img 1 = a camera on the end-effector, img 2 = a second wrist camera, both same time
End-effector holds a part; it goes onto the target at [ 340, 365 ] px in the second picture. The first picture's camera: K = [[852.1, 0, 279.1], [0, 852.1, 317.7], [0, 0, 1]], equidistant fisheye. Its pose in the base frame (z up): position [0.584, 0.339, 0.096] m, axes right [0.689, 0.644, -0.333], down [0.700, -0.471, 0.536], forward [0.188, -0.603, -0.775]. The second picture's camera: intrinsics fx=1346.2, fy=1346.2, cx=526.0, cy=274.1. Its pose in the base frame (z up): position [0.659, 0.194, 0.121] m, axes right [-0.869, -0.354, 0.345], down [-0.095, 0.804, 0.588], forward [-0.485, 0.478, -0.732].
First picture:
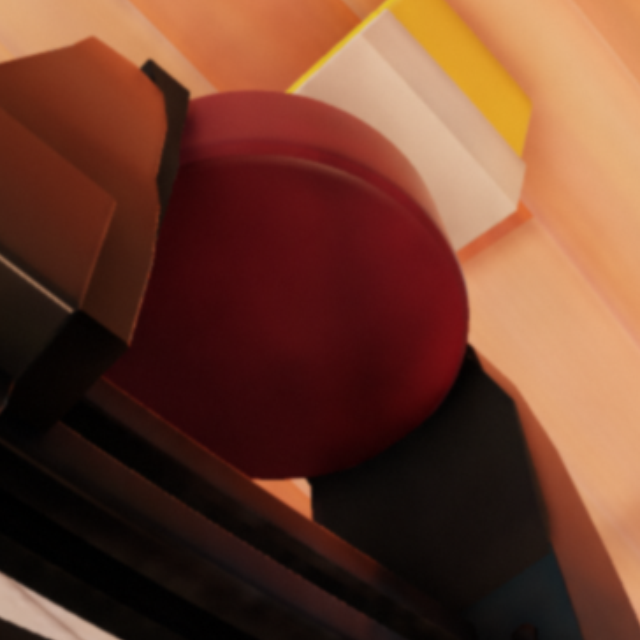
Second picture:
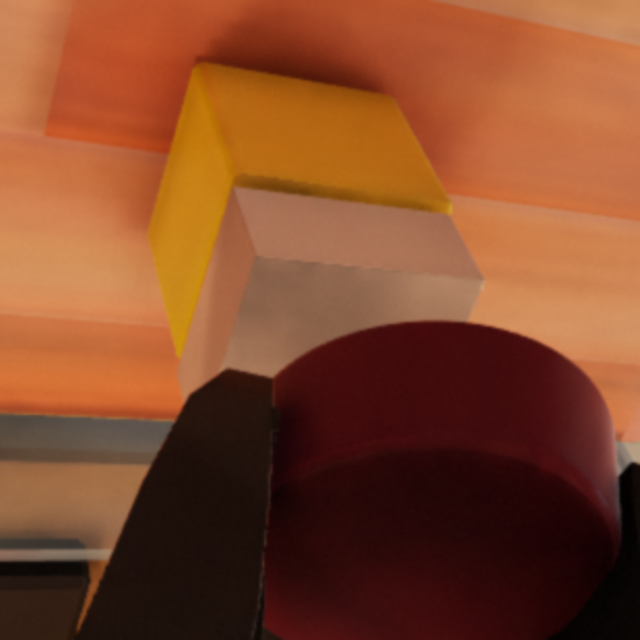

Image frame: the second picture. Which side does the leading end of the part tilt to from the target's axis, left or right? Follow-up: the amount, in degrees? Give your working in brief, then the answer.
Leading end at (429, 443)
10 mm back along its center line: (431, 518)
If it were straight, that would be at (457, 508)
The difference has a component of 27.5 px left
At about 9.63 px/mm, that's 27.5 / 9.63 = 2.9 mm
Its back end leans asin(2.9 / 10) = 17° that way, so its leading end points right
Final answer: right, 17°
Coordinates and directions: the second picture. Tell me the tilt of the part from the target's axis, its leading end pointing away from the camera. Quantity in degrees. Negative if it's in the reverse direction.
-1
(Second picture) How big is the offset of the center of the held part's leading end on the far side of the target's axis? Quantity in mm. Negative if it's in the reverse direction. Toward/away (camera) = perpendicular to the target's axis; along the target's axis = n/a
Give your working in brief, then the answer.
The second picture: leading end at (429, 443), target at (340, 365)
The first picture: leading end at (259, 257), target at (357, 189)
Let g be the gap along the axis, d the offset away from the second picture's camera, and s the offset to the right in the second picture
s ≈ 6.0 mm
In the second picture it looks 11.6 mm out along the axis: 0.68 g + 0.73 d - 0.02 s = 11.6
In the first picture it looks 12.2 mm out along the axis: 0.48 g - 0.84 d + 0.26 s = 12.2
Solving: g = 19.1 mm, d = -1.7 mm
Final answer: -1.7
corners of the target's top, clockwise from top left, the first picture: (208, 171), (359, 31), (520, 211), (355, 323)
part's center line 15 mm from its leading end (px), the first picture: (248, 339)
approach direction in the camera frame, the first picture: [0.33, -0.54, 0.78]
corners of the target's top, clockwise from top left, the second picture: (254, 254), (488, 279), (412, 458), (191, 451)
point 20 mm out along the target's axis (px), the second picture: (384, 481)
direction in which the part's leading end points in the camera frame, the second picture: [-0.07, -0.69, 0.72]
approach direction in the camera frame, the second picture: [-0.34, -0.59, 0.73]
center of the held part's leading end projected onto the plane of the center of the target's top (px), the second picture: (383, 336)
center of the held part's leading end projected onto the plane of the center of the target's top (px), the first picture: (311, 187)
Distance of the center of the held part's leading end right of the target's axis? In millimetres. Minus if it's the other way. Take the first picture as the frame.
-6.2
